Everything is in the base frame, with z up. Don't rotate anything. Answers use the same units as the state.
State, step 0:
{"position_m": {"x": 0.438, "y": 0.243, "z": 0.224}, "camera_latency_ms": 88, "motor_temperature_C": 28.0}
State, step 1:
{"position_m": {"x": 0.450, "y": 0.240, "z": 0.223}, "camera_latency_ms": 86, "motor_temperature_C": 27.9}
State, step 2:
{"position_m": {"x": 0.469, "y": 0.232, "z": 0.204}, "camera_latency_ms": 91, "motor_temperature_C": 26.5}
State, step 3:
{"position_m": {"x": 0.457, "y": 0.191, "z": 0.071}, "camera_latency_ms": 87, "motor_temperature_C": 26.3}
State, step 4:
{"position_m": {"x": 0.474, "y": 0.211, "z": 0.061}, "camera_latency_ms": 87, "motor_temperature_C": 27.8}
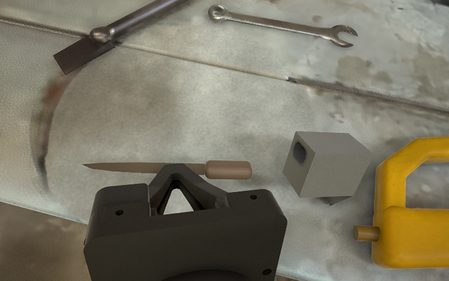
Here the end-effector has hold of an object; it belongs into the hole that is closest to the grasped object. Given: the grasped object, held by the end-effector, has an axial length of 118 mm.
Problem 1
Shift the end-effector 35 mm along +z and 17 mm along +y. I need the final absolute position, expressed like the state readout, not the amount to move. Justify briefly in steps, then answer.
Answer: Now at {"x": 0.474, "y": 0.211, "z": 0.061}
Move by {"x": 0.000, "y": 0.017, "z": 0.035}
x: 0.474 + 0.000 = 0.474
y: 0.211 + 0.017 = 0.228
z: 0.061 + 0.035 = 0.096
=> {"x": 0.474, "y": 0.228, "z": 0.096}
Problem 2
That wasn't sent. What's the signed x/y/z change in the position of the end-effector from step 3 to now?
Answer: {"x": 0.017, "y": 0.020, "z": -0.010}
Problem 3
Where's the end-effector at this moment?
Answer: {"x": 0.474, "y": 0.211, "z": 0.061}
